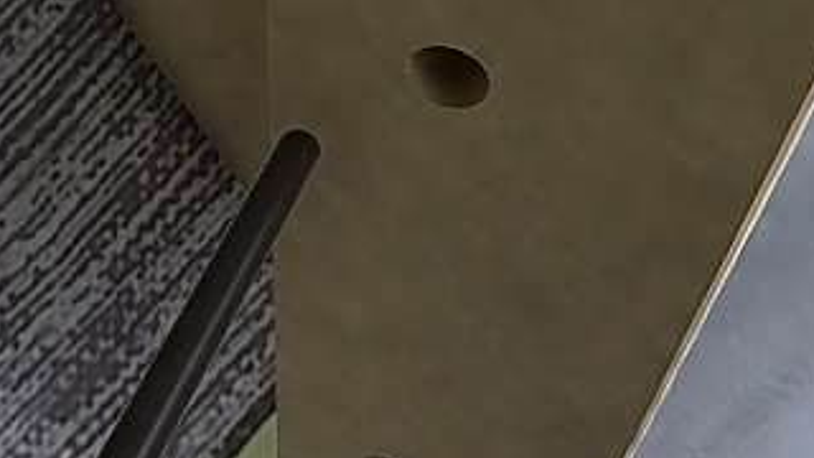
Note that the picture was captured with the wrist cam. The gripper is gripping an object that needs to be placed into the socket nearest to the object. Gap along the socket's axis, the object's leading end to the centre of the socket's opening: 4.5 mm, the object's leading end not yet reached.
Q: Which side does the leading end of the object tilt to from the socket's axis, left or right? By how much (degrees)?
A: left, 1°
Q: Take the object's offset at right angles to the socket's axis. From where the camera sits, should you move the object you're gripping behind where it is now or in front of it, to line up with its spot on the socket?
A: In front
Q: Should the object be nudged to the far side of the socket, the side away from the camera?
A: No
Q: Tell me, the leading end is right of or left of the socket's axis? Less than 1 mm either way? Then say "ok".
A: left
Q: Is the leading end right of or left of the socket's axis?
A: left
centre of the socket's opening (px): (447, 77)
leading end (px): (303, 139)
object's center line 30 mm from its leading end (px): (134, 447)
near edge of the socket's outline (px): (463, 52)
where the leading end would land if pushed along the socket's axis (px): (328, 95)
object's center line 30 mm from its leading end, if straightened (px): (131, 444)
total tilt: 1°
